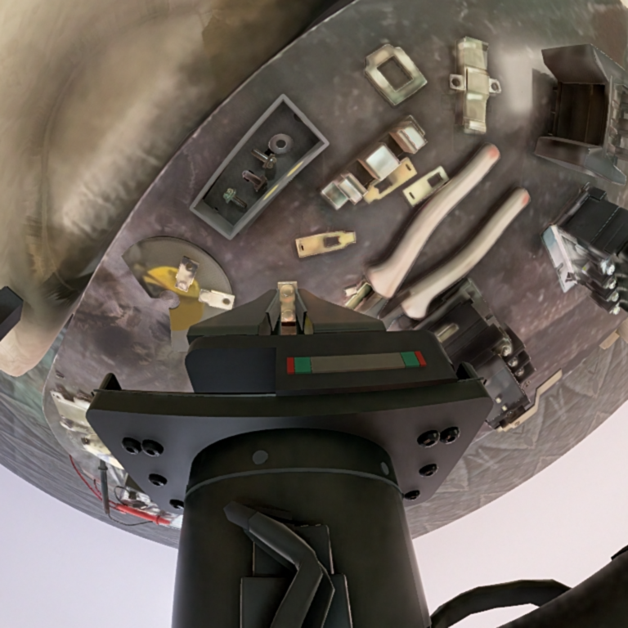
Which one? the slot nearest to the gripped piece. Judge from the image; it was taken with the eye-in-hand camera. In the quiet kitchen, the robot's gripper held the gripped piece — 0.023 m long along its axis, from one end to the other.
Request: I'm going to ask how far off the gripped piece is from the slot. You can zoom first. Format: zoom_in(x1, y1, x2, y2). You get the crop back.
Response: zoom_in(260, 260, 360, 360)
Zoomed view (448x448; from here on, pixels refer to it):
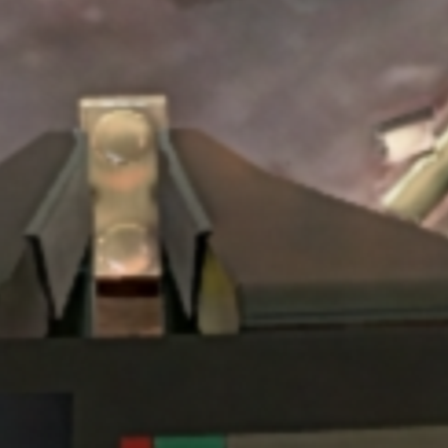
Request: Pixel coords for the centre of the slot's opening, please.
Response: (128,289)
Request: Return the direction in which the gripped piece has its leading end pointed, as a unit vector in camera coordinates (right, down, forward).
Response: [-0.02, 0.84, 0.55]
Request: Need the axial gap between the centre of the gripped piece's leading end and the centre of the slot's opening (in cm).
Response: 0.58 cm
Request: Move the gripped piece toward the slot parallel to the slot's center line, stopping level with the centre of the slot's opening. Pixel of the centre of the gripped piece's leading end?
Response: (127,314)
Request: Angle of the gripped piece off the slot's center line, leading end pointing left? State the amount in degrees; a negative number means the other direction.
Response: -2
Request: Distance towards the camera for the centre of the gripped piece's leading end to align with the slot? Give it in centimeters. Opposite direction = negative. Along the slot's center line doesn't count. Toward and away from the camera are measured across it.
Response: -0.53
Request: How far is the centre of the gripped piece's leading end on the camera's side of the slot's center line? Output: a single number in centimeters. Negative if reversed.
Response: 0.53
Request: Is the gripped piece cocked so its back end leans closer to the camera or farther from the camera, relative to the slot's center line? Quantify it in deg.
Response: Closer, 1 deg
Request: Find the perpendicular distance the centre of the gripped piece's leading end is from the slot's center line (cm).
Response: 0.53 cm
